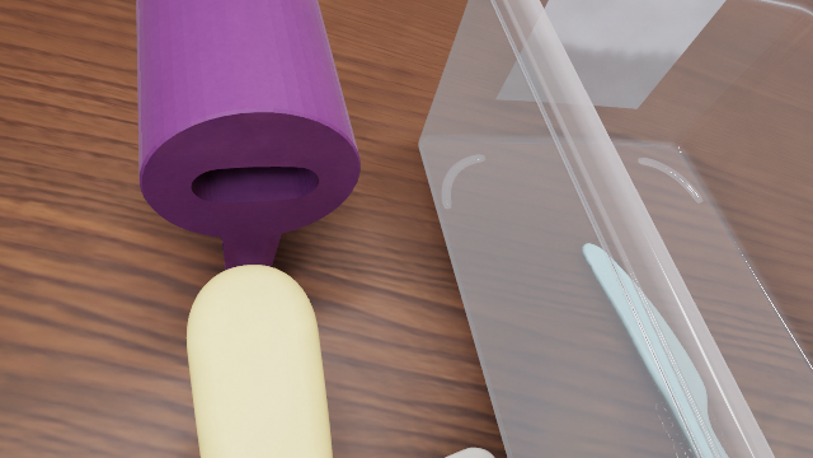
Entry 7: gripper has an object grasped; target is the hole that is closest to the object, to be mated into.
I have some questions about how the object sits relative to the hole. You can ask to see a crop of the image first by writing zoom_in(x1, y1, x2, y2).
zoom_in(20, 38, 440, 458)
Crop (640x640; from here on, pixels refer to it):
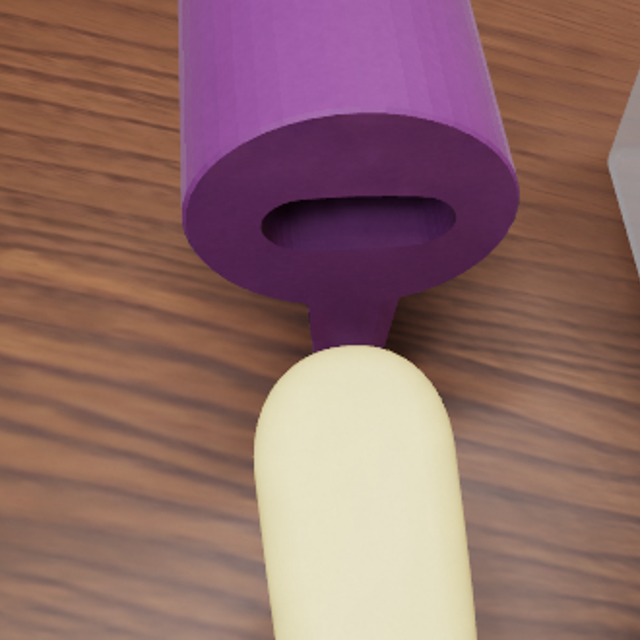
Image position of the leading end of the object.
[344, 349]
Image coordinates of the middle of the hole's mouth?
[362, 223]
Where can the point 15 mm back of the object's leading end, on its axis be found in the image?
[359, 465]
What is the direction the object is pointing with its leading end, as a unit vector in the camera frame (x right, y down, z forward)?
[-0.25, -0.86, 0.44]
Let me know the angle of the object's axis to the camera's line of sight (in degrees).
64 degrees
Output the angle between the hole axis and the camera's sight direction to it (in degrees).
54 degrees
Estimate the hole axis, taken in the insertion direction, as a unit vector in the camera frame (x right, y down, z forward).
[-0.25, -0.85, 0.46]
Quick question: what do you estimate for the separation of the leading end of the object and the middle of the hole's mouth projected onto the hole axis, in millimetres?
21.5 mm
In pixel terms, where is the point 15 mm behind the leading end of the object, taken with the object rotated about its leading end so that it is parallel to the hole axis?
[358, 464]
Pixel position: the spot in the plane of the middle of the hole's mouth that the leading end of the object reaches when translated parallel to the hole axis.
[327, 210]
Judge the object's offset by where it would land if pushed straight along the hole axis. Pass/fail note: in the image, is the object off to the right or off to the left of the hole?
Off to the left
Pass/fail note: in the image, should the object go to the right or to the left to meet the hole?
To the right
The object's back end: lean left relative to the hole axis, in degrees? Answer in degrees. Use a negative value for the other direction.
0
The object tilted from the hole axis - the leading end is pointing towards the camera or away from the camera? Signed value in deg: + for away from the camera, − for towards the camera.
-1
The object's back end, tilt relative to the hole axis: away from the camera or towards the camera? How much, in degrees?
away, 1 degree
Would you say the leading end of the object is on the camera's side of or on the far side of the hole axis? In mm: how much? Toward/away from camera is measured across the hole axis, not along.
camera's side, 4.0 mm
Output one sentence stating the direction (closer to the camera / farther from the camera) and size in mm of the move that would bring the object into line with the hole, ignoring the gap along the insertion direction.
Move it 4.0 mm farther from the camera.
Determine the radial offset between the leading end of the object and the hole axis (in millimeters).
5.9 mm
